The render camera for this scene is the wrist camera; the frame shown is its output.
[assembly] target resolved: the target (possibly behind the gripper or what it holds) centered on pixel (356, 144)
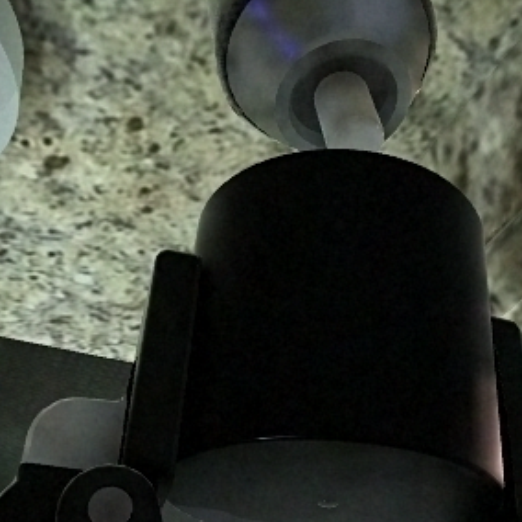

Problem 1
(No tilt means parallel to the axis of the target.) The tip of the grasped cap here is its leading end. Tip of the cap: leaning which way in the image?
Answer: Right
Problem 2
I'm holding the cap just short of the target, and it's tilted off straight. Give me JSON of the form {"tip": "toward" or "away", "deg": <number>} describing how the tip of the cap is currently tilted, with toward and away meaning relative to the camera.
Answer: {"tip": "toward", "deg": 4}
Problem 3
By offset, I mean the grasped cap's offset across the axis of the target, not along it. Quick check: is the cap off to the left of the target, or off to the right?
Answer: It's off to the left.
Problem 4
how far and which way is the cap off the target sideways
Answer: 9.0 mm left
